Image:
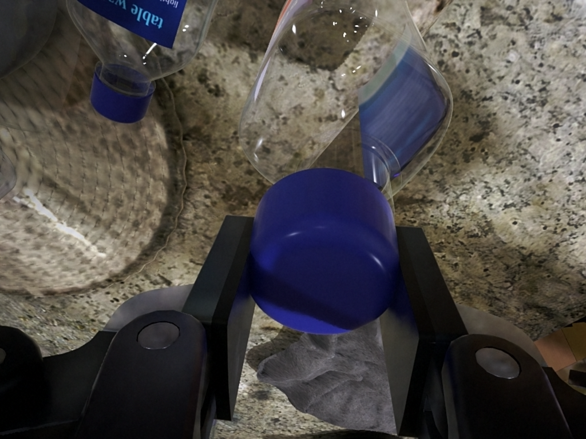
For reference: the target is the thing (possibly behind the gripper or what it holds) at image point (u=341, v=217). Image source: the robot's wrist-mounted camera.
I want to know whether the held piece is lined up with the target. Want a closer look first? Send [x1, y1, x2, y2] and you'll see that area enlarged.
[170, 60, 430, 320]
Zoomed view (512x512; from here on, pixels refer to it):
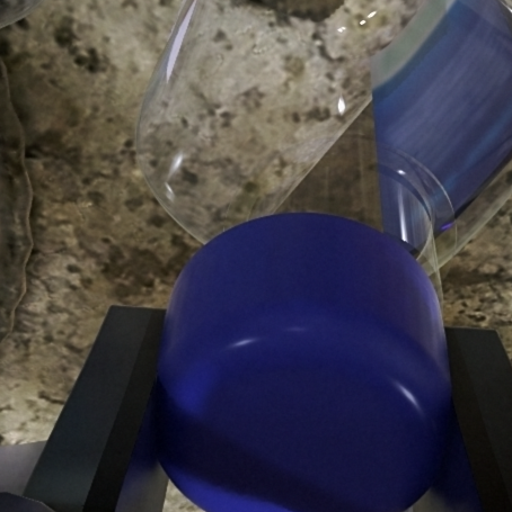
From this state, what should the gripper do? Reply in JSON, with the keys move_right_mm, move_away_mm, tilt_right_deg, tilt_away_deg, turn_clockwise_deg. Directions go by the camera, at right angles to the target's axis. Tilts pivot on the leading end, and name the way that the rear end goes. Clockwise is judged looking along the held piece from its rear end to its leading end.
{"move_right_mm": 4.3, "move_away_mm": 3.2, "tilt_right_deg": 0, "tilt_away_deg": 4, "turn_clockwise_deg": 0}
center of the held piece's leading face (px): (302, 330)
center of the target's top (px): (338, 309)
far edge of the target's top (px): (336, 383)
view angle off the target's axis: 39°
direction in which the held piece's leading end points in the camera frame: [0.08, -0.59, 0.81]
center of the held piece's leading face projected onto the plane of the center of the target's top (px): (304, 288)
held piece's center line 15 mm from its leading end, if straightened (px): (298, 426)
